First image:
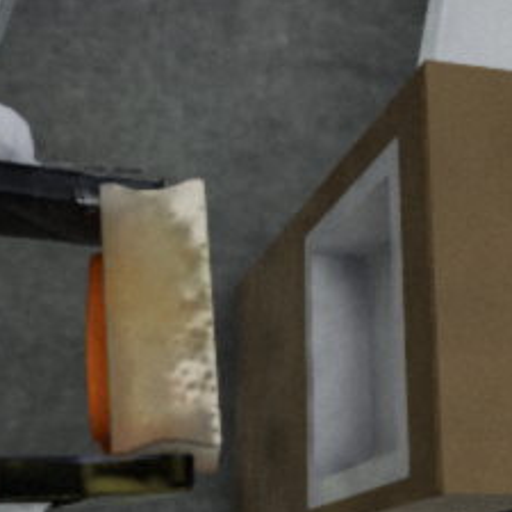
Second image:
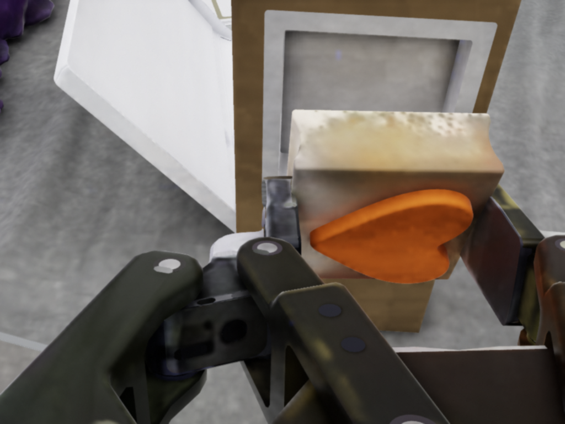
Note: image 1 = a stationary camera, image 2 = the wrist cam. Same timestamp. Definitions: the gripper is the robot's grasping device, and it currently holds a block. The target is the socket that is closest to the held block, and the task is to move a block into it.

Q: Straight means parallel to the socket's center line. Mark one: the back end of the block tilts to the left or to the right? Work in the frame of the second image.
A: right
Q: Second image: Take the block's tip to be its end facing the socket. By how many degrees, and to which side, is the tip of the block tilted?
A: 2° to the left
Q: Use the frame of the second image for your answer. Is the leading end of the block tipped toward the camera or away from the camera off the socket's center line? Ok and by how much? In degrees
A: toward, 11°
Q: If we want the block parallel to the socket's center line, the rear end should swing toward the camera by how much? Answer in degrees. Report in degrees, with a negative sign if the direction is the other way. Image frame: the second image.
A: 11
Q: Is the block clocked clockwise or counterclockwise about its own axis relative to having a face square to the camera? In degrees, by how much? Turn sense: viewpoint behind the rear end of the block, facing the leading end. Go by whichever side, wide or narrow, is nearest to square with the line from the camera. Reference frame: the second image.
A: clockwise, 14°
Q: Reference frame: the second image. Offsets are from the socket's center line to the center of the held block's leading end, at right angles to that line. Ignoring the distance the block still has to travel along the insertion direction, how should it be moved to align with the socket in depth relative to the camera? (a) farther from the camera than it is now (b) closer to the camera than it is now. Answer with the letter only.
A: a
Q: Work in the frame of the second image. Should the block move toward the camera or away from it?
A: away
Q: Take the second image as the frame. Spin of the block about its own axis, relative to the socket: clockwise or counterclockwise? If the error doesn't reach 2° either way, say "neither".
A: neither
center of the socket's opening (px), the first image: (349, 338)
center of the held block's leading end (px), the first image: (211, 336)
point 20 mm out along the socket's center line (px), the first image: (252, 334)
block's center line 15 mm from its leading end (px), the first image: (132, 341)
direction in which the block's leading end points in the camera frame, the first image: [0.98, -0.06, 0.19]
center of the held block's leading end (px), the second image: (374, 175)
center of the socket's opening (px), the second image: (366, 116)
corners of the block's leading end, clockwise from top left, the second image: (292, 107), (489, 111), (439, 227), (282, 225)
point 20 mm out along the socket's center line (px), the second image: (369, 157)
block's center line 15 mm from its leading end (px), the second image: (380, 220)
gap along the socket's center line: 28.5 mm
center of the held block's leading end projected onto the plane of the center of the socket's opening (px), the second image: (369, 113)
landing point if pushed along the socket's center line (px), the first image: (350, 342)
